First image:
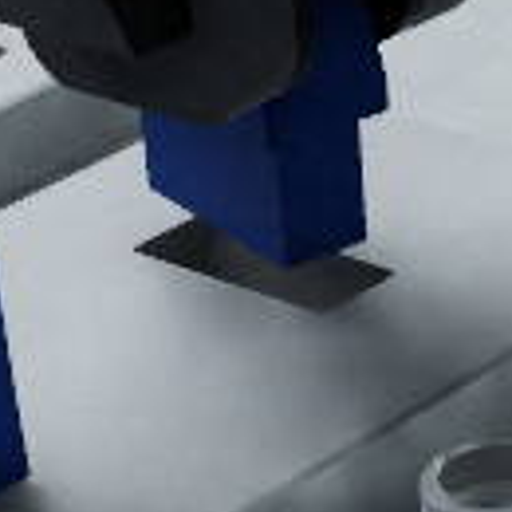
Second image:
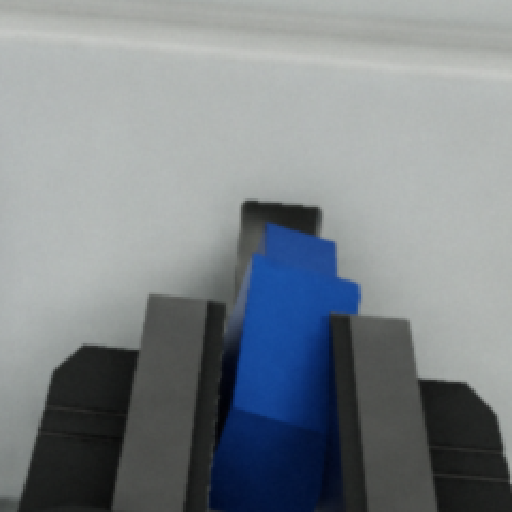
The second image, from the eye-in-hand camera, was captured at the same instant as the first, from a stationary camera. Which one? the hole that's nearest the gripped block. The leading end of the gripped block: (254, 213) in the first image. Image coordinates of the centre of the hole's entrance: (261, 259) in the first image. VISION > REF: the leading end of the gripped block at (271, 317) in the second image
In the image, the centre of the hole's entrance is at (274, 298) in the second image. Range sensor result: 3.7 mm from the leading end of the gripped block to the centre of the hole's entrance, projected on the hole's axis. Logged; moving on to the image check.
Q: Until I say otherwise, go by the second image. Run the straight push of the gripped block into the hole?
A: No. Turn the gripped block 14° counterclockwise, as seen from its back end. Then push it straight in.
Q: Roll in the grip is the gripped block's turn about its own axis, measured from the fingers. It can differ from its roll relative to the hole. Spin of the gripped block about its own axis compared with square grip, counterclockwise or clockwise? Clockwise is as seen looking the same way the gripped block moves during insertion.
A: clockwise
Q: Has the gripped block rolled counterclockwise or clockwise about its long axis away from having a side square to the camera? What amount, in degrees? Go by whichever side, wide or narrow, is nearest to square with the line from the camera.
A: clockwise, 16°
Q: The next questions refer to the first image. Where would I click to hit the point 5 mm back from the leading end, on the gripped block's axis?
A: (248, 147)
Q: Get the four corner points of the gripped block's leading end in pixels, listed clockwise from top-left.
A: (147, 187), (226, 160), (368, 240), (285, 270)
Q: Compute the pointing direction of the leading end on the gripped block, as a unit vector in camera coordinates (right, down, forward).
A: [0.12, 0.83, 0.54]
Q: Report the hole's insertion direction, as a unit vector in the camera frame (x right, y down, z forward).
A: [0.15, 0.83, 0.53]
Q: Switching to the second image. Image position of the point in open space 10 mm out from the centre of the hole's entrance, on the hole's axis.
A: (272, 349)
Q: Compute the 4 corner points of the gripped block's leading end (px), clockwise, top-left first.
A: (266, 222), (336, 242), (276, 410), (208, 390)
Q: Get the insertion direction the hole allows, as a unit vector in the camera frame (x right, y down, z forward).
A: [0.09, -0.30, 0.95]
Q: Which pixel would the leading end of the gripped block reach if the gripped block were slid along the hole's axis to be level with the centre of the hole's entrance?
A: (272, 299)
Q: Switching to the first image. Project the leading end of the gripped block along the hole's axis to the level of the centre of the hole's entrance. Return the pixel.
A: (260, 260)
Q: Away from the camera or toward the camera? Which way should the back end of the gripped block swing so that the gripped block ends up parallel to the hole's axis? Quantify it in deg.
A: away, 1°
